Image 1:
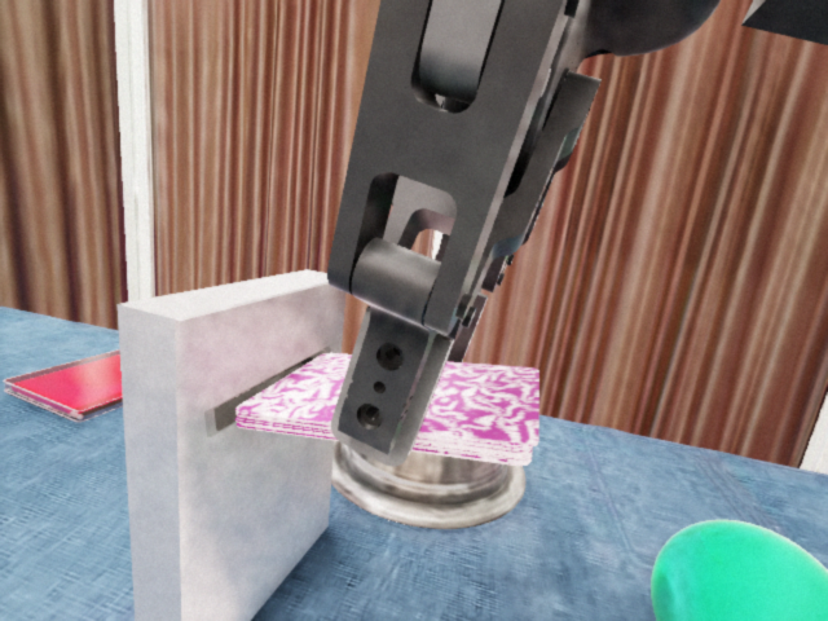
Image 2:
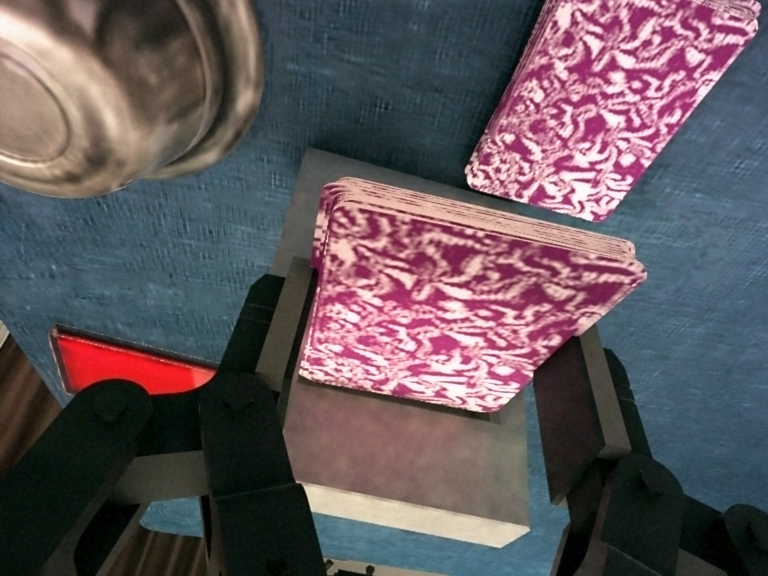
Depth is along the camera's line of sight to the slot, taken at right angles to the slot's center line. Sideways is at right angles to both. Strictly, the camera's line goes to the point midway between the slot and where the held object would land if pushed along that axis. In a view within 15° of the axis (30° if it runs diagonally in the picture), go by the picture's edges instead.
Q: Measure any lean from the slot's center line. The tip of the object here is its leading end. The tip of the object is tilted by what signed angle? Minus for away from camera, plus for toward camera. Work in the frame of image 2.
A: -9°
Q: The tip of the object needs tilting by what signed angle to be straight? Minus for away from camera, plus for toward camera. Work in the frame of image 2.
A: +9°
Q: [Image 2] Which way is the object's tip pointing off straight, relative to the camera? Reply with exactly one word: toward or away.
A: away
